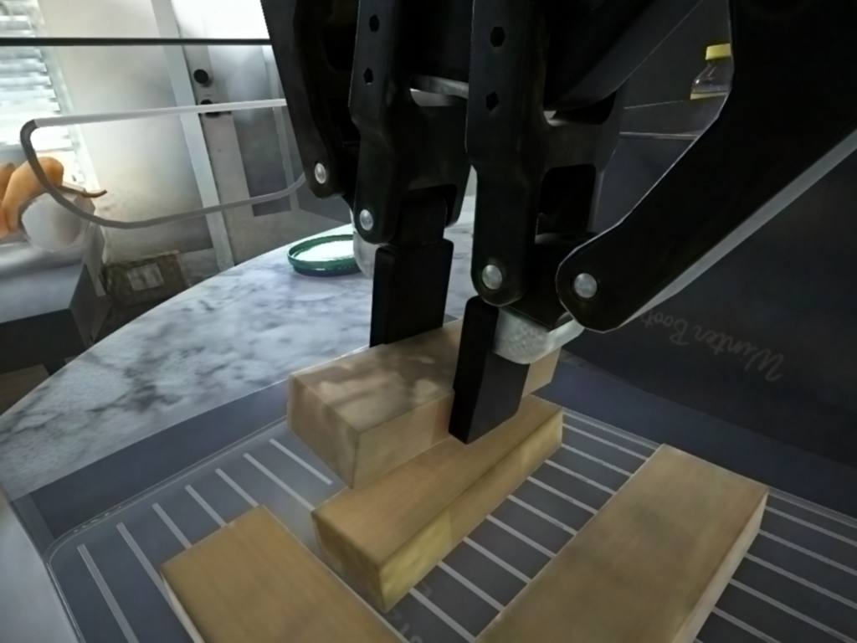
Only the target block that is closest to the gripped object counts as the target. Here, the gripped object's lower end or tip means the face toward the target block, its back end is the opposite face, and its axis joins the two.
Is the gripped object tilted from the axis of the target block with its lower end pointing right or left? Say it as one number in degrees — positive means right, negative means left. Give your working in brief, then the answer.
Lower end at (436, 401)
10 mm back along its center line: (442, 369)
If it were straight, that would be at (433, 369)
The difference has a component of 8.7 px right
At about 3.87 px/mm, that's 8.7 / 3.87 = 2.2 mm
Its back end leans asin(2.2 / 10) = 13° that way, so its lower end points left
So: -13
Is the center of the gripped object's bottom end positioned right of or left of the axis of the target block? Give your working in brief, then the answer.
Lower end at (436, 401), target block at (450, 453)
Gap along the axis ≈ 14.6 mm
Pushed straight on, it lands at (439, 446)
Its miss has a component of 10.5 px left
Scale that way ≈ 3.63 px/mm
Offset = 10.5 / 3.63 = 2.9 mm
So: Left
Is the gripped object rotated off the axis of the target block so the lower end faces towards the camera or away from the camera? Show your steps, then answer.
If it were straight, the gripped object would be seen about 57° from end-on
It's seen about 56° from end-on
Its back end leans 57 - 56 = 1° towards the camera, so its lower end points away from the camera
So: Away
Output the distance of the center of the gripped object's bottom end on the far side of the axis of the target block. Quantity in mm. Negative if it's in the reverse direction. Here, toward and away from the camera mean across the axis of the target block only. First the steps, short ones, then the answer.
Lower end at (436, 401), target block at (450, 453)
Gap along the axis ≈ 14.6 mm
Pushed straight on, it lands at (439, 446)
Its miss has a component of 7.7 px away from the camera
Scale that way ≈ 2.32 px/mm
Offset = 7.7 / 2.32 = 3.3 mm
So: 3.3
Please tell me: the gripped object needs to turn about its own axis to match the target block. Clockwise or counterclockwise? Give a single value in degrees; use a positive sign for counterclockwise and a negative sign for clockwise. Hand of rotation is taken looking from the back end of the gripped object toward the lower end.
1
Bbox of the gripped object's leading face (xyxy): [285, 346, 551, 492]
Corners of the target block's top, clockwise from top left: (306, 511), (496, 380), (565, 406), (377, 570)
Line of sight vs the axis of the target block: 51°
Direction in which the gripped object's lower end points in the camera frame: [-0.15, 0.89, 0.43]
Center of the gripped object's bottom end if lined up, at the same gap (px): (447, 407)
